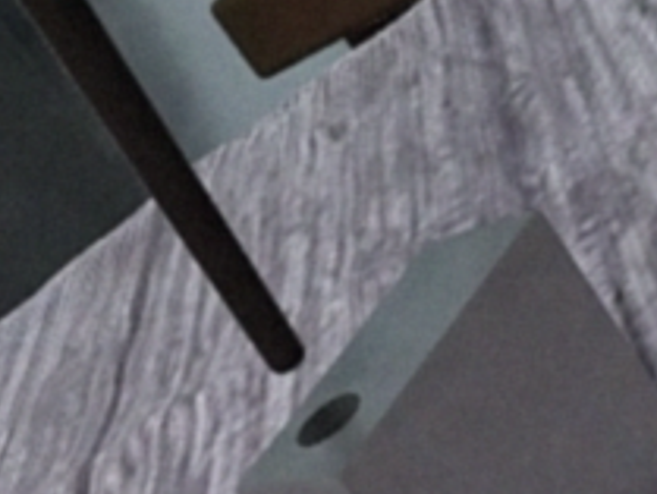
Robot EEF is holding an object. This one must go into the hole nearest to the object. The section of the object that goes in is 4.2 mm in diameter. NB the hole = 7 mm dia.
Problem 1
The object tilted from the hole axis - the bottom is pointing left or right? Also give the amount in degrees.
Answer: 5 degrees left
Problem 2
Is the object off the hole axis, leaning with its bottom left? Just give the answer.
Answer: yes
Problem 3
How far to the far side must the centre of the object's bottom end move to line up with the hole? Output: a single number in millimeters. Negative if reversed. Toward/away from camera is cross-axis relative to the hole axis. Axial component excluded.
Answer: -3
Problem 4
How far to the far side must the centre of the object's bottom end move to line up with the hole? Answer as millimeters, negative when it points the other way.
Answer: -3
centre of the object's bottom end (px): (291, 365)
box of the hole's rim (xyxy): [296, 392, 360, 447]
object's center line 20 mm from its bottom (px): (170, 179)
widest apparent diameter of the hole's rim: 78 px
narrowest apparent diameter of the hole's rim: 30 px
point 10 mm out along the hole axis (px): (262, 336)
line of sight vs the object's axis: 71 degrees
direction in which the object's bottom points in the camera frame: [0.54, 0.75, 0.39]
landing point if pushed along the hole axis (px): (323, 405)
